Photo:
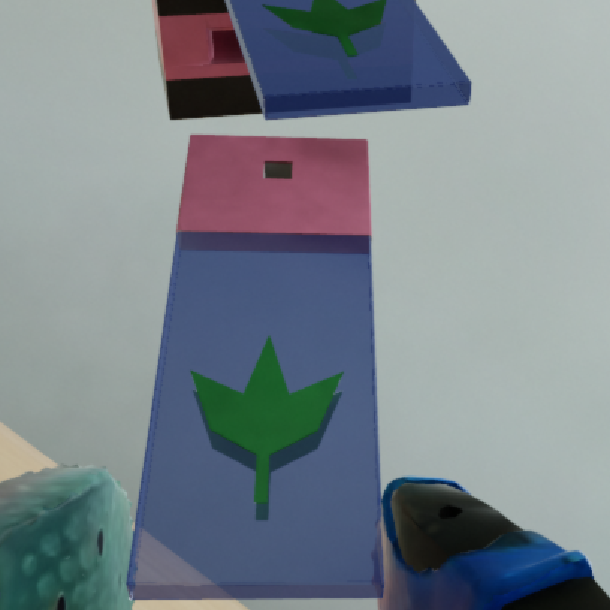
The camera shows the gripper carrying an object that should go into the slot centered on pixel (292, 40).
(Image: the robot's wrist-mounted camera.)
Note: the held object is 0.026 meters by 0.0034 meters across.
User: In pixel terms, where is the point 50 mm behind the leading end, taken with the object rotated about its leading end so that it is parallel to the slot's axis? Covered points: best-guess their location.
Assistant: (345, 347)
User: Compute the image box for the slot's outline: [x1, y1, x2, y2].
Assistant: [213, 22, 369, 58]
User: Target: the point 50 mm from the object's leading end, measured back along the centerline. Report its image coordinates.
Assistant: (266, 399)
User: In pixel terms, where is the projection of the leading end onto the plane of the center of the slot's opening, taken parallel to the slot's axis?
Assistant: (249, 51)
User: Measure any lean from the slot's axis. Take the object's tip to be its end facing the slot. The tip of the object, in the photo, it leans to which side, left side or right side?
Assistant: right
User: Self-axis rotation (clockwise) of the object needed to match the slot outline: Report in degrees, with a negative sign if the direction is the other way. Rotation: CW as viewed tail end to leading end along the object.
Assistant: 0
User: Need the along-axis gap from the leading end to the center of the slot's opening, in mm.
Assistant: 35 mm
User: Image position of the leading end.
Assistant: (279, 145)
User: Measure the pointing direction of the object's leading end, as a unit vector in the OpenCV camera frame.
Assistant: [-0.05, -0.75, 0.66]
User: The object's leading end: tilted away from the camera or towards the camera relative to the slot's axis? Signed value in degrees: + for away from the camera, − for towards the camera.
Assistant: -5
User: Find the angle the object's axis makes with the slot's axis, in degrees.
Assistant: 14°
